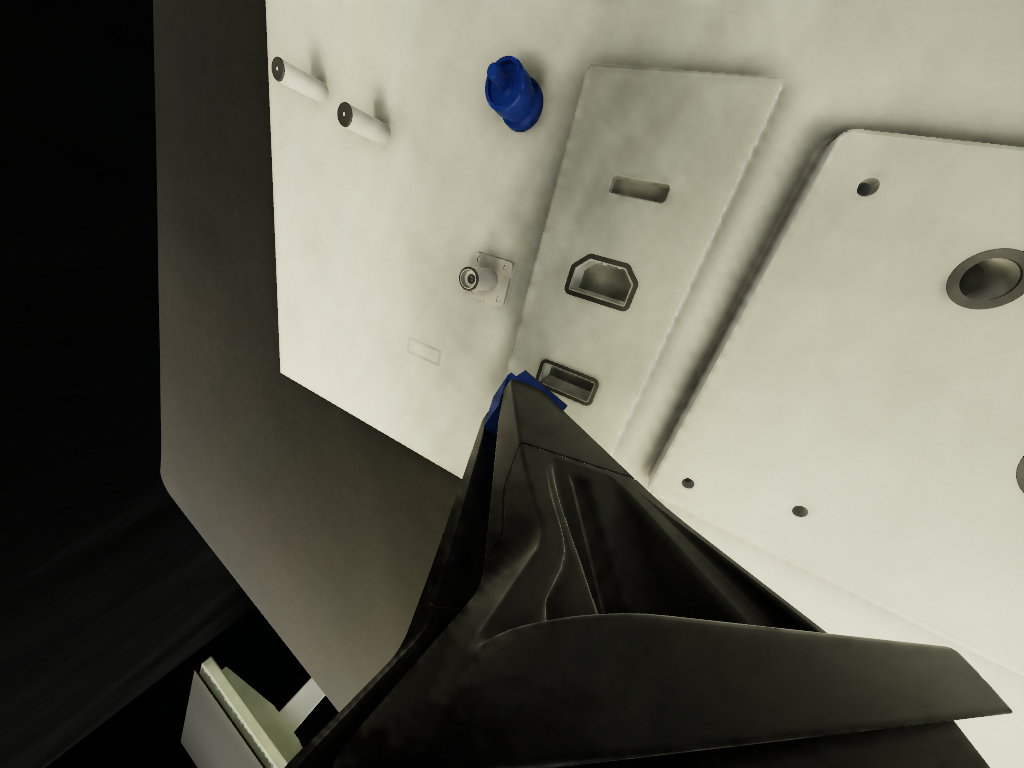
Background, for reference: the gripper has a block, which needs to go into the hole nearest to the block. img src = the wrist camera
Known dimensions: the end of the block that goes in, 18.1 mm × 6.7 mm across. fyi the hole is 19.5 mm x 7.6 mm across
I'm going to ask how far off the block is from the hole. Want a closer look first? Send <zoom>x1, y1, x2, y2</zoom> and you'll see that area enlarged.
<zoom>480, 340, 610, 470</zoom>
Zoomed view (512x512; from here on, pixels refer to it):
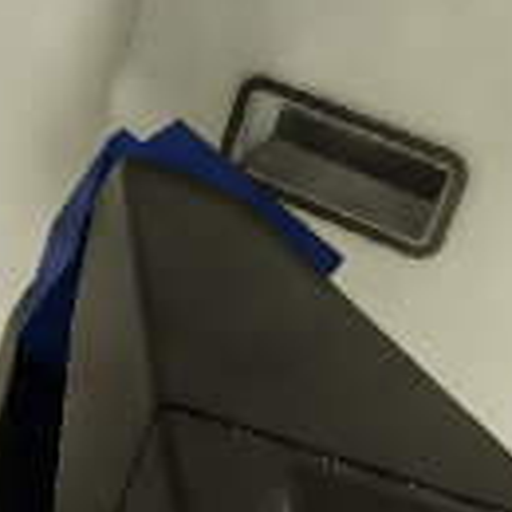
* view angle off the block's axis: 31°
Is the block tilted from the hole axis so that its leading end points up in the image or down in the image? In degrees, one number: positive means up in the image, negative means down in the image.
3
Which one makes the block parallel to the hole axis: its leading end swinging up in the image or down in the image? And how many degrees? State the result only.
3° down
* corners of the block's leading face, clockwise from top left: (178,117), (346,258), (300,311), (139,173)
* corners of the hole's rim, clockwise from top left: (256,92), (449,170), (421,242), (233,162)
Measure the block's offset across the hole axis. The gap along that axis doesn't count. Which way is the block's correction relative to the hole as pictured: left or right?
Right
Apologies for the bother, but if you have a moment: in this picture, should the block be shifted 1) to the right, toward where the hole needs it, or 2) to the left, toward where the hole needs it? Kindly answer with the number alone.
1
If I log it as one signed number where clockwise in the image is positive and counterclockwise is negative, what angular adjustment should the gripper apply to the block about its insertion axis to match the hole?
-18°
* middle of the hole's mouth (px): (337,166)
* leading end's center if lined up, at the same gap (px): (278,219)
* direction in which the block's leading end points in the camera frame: [0.46, -0.32, 0.83]
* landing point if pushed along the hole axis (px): (303,163)
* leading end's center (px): (239,214)
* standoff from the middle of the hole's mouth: 17 mm
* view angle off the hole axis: 23°
